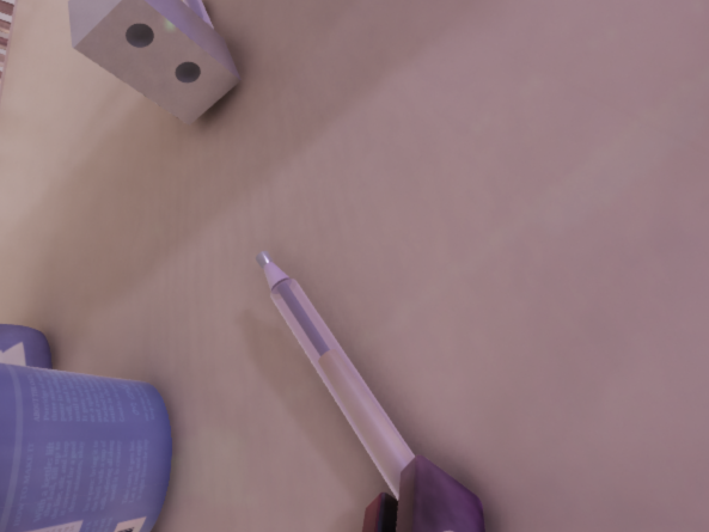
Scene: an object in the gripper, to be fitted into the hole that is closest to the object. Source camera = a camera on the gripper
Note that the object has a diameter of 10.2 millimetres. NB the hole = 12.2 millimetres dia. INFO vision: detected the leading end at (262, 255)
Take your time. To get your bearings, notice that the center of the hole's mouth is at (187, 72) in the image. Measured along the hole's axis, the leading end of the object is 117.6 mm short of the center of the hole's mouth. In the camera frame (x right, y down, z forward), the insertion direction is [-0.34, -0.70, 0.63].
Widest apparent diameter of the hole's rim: 25 px
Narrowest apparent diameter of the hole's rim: 21 px
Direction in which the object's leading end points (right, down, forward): [-0.53, -0.64, 0.56]
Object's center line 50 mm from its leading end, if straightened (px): (306, 385)
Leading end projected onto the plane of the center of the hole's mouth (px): (197, 69)
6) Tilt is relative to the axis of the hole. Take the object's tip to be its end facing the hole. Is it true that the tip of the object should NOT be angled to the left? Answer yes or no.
yes
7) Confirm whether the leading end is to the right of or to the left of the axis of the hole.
Right
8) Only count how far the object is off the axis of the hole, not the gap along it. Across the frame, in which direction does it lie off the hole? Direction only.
right
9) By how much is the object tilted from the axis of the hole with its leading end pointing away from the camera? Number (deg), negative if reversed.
-1
